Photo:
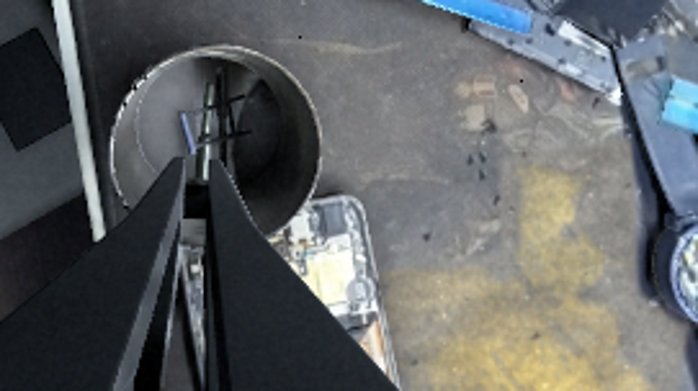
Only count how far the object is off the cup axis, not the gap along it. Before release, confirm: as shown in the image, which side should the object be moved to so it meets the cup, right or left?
Right
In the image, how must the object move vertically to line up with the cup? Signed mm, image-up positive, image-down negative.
+11.7 mm
